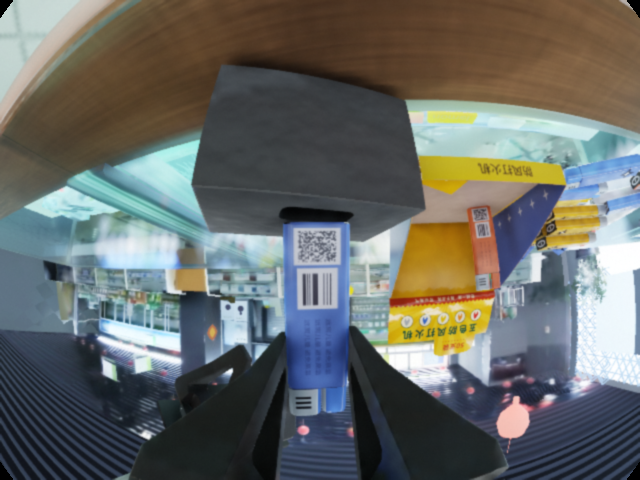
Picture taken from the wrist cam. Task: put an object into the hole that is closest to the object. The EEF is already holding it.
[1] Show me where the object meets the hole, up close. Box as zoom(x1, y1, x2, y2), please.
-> zoom(150, 150, 480, 480)
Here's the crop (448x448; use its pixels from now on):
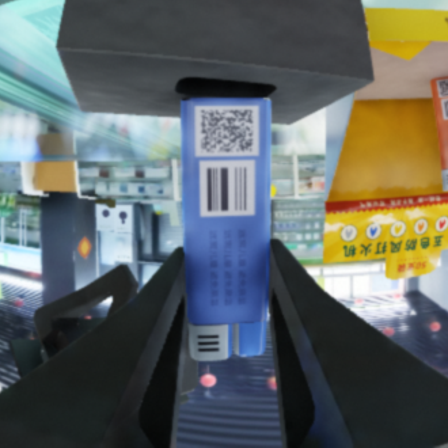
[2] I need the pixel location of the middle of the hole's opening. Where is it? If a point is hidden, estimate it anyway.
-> [225, 89]
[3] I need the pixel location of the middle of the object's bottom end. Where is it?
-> [225, 98]
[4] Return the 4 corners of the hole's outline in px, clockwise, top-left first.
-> [180, 75], [281, 85], [261, 100], [172, 93]
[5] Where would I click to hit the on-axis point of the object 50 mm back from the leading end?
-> [226, 267]
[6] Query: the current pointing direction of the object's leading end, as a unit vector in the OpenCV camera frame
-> [-0.01, -1.00, -0.02]
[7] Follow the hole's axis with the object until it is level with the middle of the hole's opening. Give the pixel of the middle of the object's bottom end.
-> [225, 89]
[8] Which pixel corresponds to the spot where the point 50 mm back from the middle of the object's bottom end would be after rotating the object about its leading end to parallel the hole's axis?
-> [226, 280]
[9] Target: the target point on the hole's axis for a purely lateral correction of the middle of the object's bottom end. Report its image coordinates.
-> [225, 98]
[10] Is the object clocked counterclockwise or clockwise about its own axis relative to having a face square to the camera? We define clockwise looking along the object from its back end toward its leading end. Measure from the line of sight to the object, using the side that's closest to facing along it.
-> clockwise
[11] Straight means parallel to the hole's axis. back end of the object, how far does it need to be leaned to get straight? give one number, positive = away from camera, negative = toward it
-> -15°
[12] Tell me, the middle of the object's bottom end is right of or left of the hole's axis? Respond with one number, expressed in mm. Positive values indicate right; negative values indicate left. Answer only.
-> 0.0
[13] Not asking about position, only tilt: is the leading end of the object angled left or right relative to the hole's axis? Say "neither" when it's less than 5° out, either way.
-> neither
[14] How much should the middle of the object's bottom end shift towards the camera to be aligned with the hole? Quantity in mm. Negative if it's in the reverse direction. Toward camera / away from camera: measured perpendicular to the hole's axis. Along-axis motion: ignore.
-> -0.1
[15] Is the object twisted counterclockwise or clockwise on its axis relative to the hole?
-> counterclockwise
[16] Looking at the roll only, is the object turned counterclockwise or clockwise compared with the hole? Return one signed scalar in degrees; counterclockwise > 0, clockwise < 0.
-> 11
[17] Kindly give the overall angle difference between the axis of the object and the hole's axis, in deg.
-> 15°
